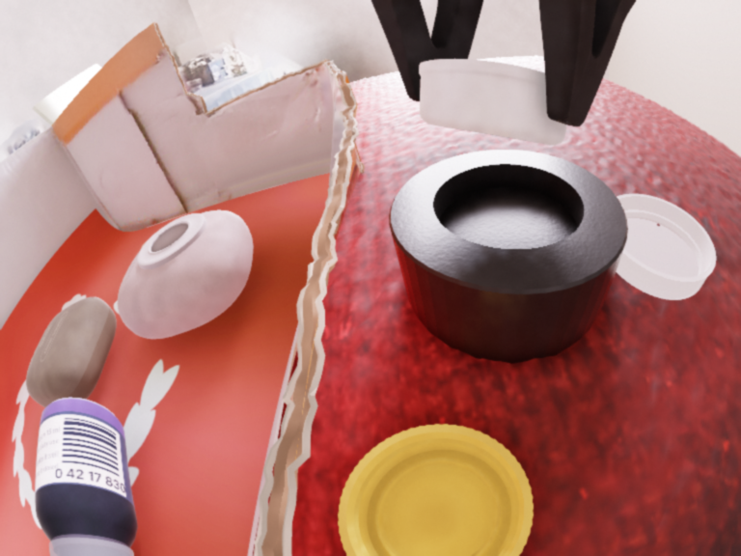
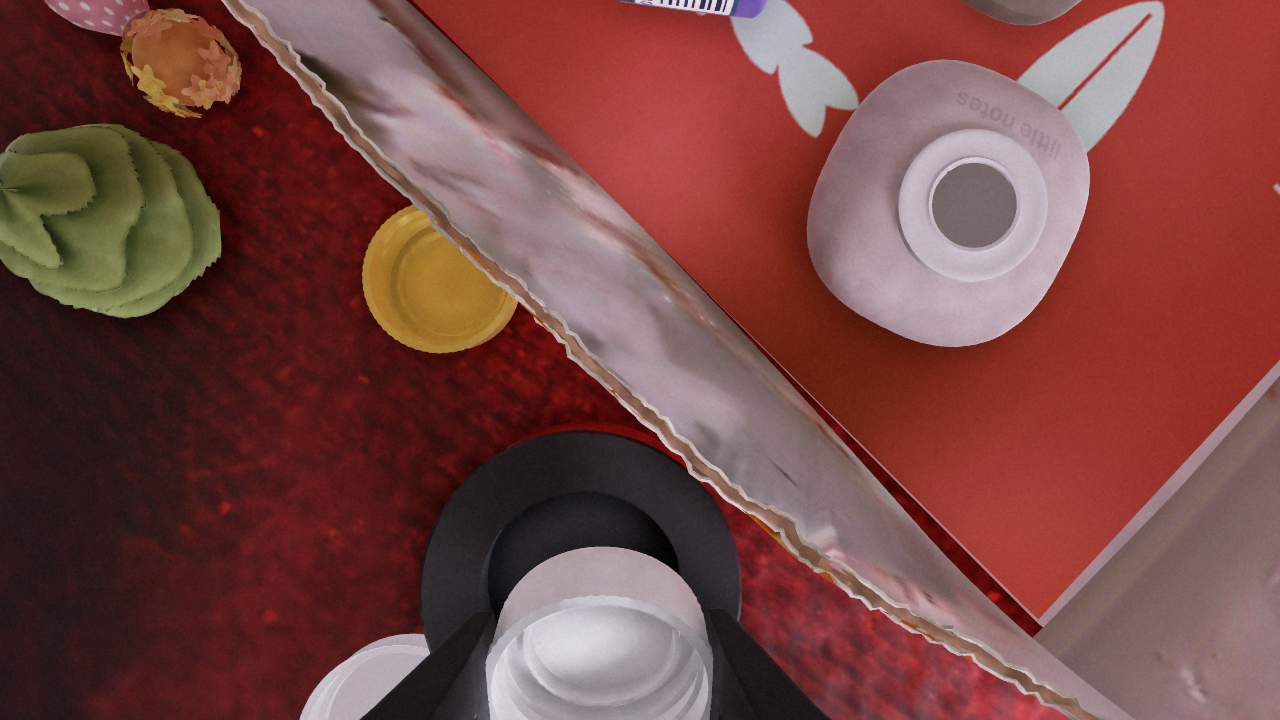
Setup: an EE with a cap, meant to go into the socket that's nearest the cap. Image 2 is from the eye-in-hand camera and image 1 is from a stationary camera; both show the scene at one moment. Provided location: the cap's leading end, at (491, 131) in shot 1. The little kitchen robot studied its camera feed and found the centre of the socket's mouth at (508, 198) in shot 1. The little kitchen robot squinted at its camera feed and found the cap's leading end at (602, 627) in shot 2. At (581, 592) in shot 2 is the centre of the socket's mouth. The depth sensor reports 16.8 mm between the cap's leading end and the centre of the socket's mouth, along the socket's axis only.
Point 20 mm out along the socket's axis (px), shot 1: (506, 121)
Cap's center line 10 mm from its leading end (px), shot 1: (495, 89)
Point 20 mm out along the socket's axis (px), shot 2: (574, 632)
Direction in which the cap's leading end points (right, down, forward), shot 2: [-0.03, -0.34, 0.94]
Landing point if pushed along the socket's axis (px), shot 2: (604, 594)
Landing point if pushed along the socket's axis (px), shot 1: (495, 192)

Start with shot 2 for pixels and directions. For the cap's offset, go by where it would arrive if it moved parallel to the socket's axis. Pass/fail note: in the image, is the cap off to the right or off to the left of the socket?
Off to the right

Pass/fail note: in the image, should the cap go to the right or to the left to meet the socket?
To the left

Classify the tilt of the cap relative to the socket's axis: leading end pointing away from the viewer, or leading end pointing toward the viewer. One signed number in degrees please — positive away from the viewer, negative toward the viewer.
-21

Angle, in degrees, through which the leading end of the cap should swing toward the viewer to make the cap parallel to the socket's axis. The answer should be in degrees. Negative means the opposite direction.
-21

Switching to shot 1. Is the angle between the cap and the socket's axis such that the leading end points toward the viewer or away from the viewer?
Toward

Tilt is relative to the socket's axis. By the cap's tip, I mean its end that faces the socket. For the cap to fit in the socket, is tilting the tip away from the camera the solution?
Yes

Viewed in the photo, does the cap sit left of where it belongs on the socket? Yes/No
Yes

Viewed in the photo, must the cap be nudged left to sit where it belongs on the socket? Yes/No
No
